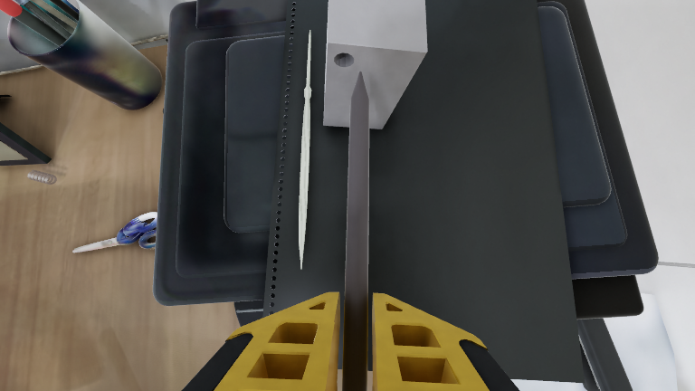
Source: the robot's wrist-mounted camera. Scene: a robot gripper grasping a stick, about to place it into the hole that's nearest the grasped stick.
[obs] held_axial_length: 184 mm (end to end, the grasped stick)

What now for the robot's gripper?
Tilt the stick's rear end 3.8 degrees away from the camera, pivoting on its leading end. Shift the stick 8 mm left and 8 mm away from the camera. Then guide it straight in.
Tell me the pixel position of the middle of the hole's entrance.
x=344, y=60
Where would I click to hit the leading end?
x=360, y=71
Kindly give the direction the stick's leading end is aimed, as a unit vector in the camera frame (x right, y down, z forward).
[0.03, -0.97, 0.24]
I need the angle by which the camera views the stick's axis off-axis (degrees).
49.8 degrees
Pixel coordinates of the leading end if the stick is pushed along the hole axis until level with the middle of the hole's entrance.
x=360, y=48
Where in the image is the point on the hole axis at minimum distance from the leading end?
x=343, y=81
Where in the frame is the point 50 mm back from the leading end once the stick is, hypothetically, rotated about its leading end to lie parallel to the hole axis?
x=359, y=181
